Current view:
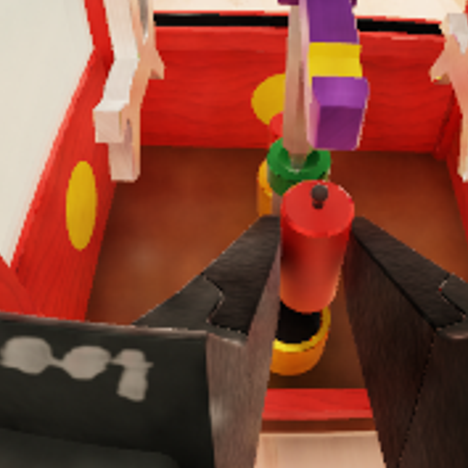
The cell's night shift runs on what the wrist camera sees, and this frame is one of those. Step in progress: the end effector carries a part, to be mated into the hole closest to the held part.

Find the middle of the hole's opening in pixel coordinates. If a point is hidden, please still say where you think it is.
x=292, y=317
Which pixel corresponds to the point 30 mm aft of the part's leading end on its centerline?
x=317, y=211
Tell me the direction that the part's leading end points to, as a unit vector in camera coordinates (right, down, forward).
[-0.03, 0.73, 0.68]
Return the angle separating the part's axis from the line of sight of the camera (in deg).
30°
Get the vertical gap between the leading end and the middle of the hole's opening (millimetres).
12.9 mm
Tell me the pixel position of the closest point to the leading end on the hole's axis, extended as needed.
x=295, y=294
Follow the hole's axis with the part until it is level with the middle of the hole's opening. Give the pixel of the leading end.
x=302, y=311
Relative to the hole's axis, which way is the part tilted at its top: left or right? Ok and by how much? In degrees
left, 1°
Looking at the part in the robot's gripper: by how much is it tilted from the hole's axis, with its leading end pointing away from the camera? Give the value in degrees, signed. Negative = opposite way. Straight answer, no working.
-2
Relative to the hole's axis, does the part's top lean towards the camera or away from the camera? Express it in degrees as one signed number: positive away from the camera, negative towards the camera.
+2
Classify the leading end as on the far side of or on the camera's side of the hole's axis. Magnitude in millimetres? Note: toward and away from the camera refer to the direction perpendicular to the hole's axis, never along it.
far side, 2.1 mm
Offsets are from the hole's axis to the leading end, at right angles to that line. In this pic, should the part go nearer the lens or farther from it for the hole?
Nearer
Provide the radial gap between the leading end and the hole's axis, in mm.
3.2 mm
